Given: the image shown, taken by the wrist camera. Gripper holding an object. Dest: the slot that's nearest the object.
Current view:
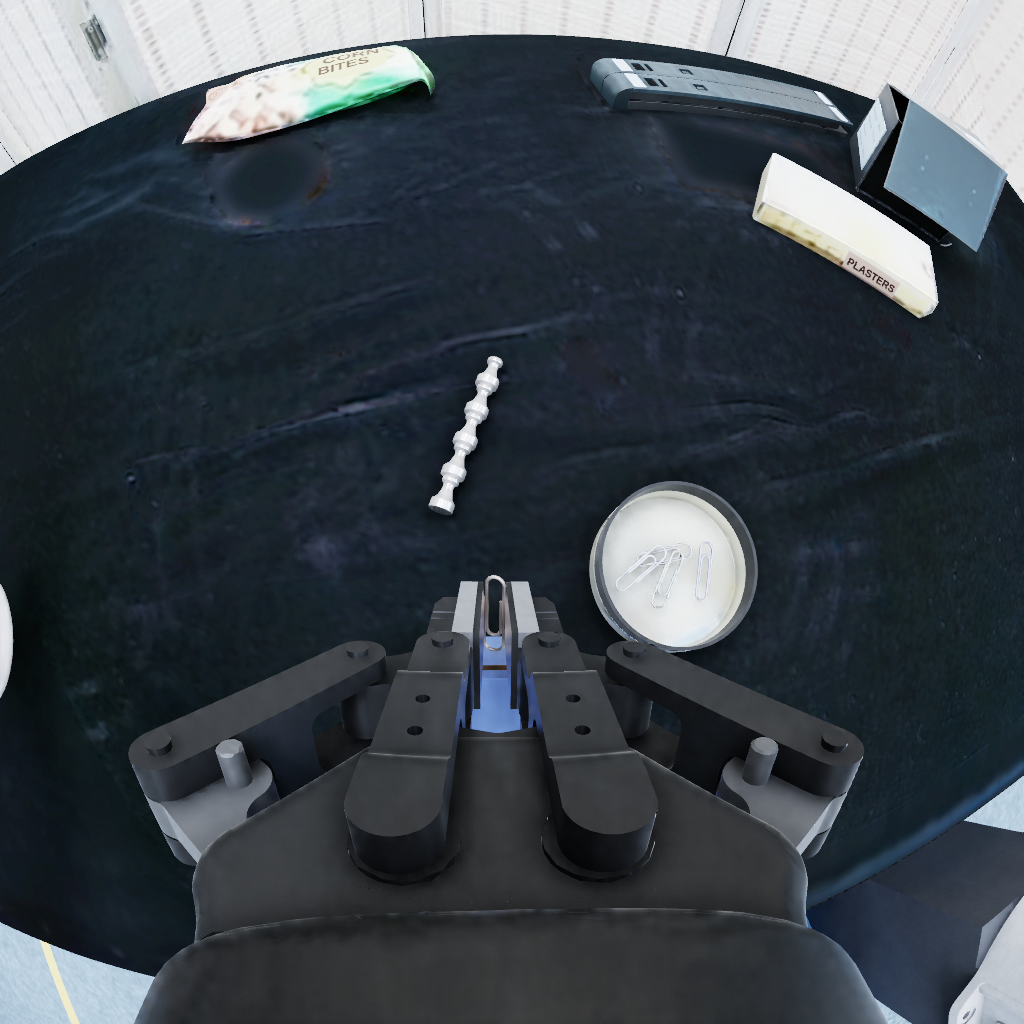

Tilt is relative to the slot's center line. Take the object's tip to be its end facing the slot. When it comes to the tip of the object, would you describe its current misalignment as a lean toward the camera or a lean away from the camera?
Away
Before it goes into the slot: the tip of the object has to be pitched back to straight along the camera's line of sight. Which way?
Toward the lens
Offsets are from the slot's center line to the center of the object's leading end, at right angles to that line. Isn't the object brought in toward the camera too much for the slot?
Yes
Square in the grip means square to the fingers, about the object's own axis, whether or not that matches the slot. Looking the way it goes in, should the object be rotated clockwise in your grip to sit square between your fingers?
No
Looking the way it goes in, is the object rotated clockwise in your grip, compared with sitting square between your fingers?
Yes
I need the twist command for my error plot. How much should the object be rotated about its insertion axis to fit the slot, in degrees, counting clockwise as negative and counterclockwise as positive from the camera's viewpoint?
21°
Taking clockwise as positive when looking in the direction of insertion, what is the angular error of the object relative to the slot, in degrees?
21°
